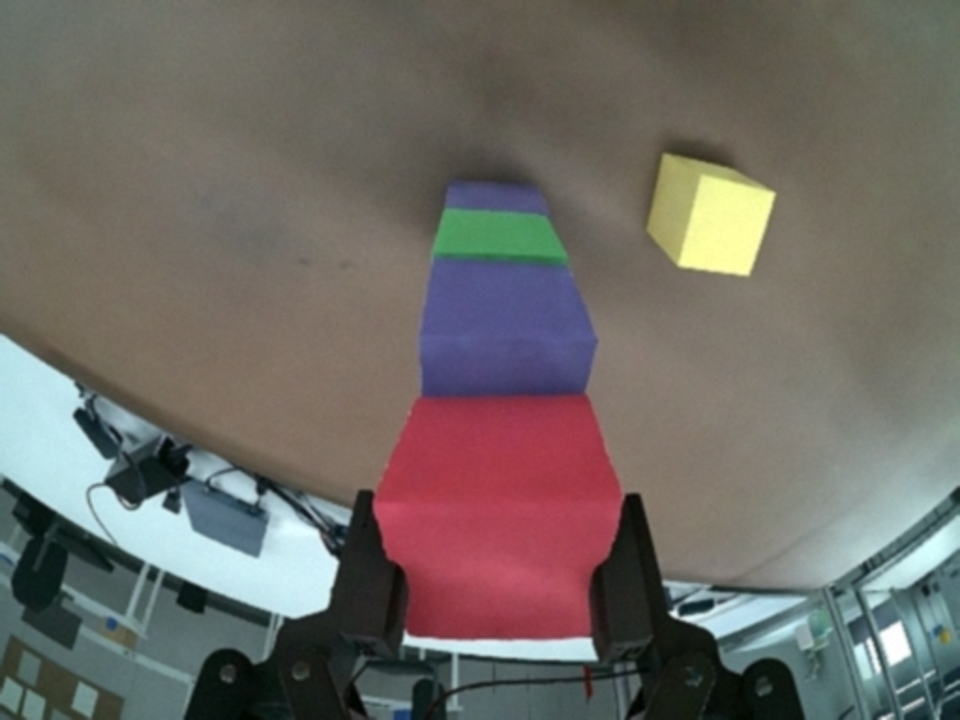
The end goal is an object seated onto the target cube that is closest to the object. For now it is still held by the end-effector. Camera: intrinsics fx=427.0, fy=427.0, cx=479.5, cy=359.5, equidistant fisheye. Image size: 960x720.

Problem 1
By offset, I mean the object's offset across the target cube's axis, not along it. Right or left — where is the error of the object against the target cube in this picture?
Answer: Left

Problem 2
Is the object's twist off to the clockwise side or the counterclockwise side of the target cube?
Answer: counterclockwise

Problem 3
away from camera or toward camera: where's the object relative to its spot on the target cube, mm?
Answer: away from camera, 21.5 mm

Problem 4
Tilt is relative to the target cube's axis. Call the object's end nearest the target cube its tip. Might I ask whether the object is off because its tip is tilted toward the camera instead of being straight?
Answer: No

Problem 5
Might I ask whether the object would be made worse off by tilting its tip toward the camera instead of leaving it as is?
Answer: No

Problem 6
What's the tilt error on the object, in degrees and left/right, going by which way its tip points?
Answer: 3° right

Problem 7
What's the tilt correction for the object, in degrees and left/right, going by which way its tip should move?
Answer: 3° left

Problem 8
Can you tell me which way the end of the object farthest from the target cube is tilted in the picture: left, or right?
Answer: Left
